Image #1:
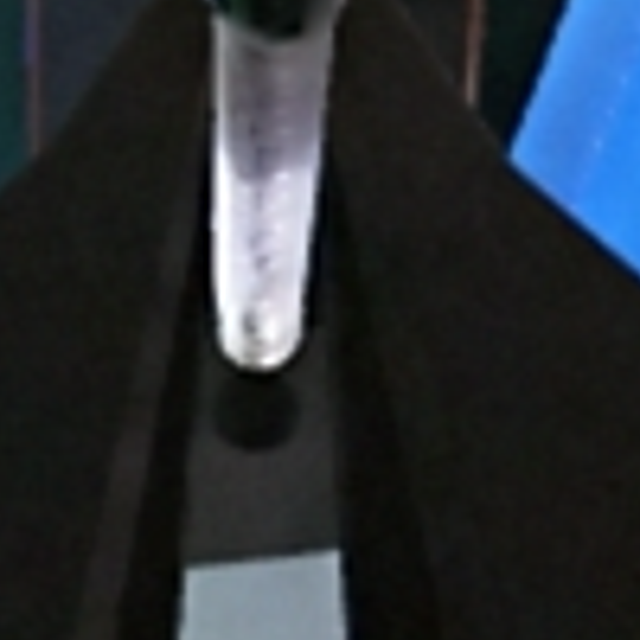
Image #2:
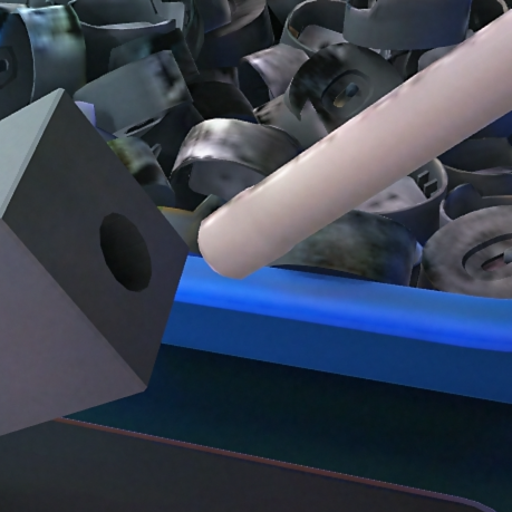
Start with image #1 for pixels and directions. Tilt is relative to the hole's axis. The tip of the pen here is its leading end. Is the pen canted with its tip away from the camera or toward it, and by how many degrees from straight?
Tip away from the camera, 11°
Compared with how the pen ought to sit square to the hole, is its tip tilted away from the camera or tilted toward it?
Away from the camera
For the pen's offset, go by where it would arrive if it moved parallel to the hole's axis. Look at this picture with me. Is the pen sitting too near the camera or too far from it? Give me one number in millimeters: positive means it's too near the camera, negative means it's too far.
-4.8 mm
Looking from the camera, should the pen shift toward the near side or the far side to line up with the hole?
Near side
